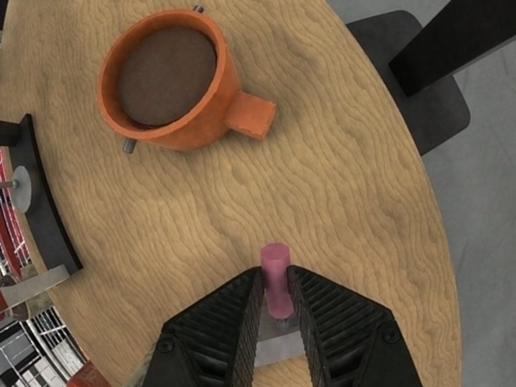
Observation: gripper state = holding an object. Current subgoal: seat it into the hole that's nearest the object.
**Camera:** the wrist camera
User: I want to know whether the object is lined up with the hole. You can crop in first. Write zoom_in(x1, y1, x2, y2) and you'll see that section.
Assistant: zoom_in(250, 280, 350, 380)
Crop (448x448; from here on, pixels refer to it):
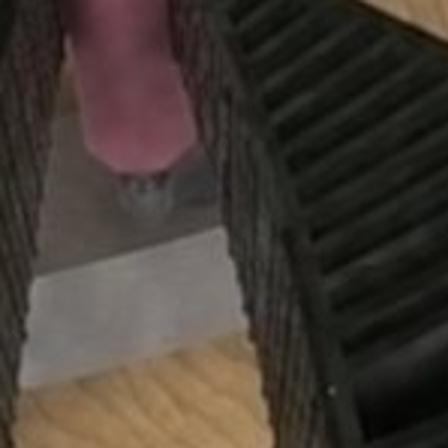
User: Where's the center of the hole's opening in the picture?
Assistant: (196, 181)
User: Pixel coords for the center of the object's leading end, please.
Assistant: (149, 218)
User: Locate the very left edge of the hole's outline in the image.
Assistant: (164, 183)
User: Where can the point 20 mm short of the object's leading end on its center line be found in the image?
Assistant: (138, 120)
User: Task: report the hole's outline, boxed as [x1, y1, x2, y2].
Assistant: [164, 155, 228, 207]
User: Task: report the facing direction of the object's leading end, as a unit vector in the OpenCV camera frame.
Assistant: [0.13, 0.91, 0.38]
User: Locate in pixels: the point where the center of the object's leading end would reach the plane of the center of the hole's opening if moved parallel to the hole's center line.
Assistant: (149, 222)
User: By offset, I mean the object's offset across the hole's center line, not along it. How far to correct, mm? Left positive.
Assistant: -6.1 mm
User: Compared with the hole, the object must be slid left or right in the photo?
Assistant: Right
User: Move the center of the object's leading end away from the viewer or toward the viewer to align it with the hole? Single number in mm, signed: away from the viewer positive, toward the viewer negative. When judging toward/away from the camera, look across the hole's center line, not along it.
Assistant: 5.9
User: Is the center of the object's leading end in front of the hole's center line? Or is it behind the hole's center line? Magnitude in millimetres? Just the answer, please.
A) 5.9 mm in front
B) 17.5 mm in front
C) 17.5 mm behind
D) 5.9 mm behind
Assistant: A
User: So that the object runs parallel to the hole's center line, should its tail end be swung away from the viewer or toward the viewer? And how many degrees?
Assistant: 5° toward
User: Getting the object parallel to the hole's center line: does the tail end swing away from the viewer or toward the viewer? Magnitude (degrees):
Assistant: 5° toward
